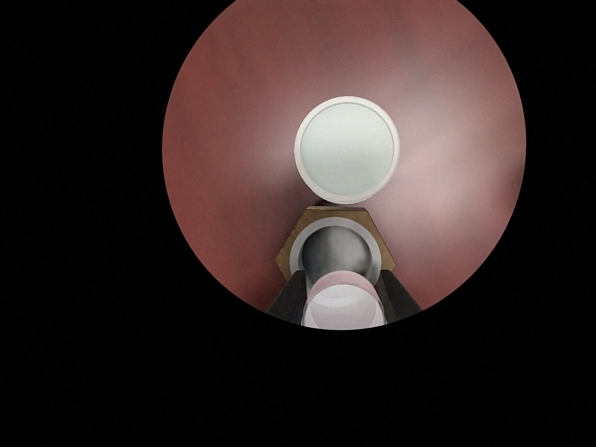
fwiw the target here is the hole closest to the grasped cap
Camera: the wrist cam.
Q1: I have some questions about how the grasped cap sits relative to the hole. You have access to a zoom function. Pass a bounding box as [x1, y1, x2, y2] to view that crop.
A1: [250, 170, 490, 410]
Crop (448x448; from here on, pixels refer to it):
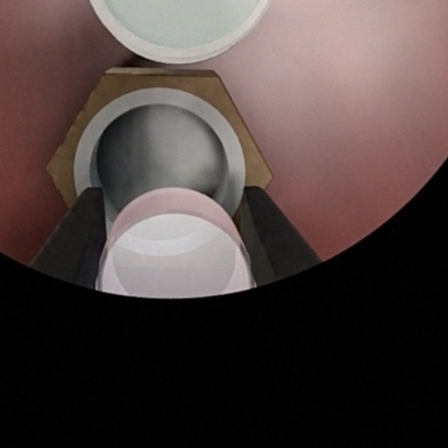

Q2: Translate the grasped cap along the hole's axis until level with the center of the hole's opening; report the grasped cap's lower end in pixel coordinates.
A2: (173, 240)

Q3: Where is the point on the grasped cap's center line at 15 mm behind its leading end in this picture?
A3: (174, 273)

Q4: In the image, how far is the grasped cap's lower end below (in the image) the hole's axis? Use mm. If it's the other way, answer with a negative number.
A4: 13.7

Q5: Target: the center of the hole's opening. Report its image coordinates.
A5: (158, 172)

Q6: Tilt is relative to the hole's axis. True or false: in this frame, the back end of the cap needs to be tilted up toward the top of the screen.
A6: False

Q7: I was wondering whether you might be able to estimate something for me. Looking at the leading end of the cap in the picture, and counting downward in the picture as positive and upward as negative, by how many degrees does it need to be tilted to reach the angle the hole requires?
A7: -3°

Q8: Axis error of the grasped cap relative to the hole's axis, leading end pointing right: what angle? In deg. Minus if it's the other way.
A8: -1

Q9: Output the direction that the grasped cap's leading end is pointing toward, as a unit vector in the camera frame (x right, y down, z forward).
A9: [0.09, -0.03, 1.00]

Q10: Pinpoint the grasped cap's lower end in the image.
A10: (173, 253)

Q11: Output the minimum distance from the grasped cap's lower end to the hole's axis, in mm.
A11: 14.0 mm
